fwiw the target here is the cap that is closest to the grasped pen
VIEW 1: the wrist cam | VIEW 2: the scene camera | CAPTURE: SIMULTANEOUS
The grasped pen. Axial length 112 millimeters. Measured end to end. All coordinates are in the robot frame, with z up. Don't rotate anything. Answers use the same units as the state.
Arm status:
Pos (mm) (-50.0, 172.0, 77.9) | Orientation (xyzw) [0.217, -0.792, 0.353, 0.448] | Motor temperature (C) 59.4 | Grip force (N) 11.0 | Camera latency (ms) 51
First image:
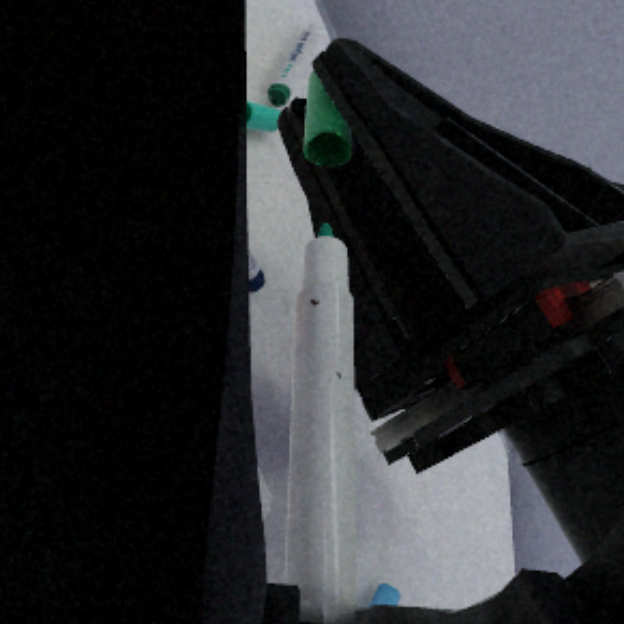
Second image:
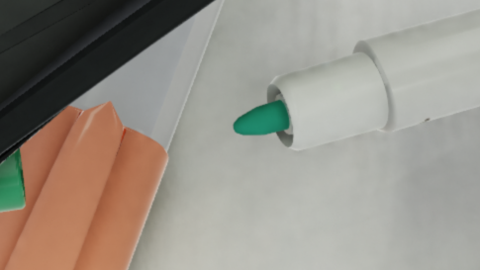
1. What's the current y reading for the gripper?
172.0
